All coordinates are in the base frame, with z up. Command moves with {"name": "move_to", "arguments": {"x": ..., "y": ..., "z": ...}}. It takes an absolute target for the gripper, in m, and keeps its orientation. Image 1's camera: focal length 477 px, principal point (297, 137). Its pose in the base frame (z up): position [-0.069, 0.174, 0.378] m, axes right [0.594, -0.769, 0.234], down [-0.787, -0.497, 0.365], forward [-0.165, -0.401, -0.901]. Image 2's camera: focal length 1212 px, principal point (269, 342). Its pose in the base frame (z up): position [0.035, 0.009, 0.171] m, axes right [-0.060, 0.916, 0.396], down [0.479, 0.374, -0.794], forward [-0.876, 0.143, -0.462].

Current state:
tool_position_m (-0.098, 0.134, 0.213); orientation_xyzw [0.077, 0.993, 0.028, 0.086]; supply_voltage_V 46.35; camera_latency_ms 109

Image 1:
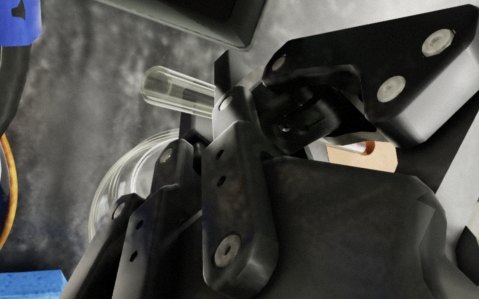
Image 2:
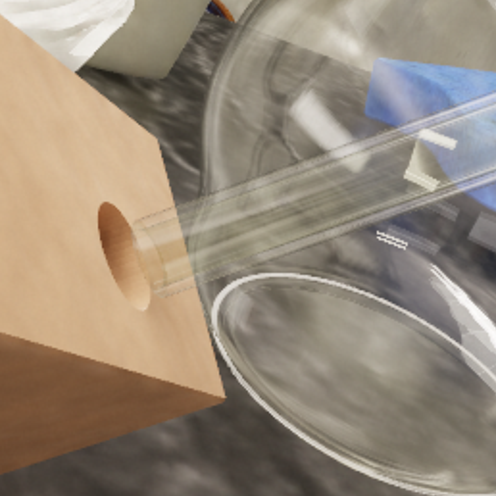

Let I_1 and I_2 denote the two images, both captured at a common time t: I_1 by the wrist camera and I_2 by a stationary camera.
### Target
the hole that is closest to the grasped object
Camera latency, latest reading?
109 ms
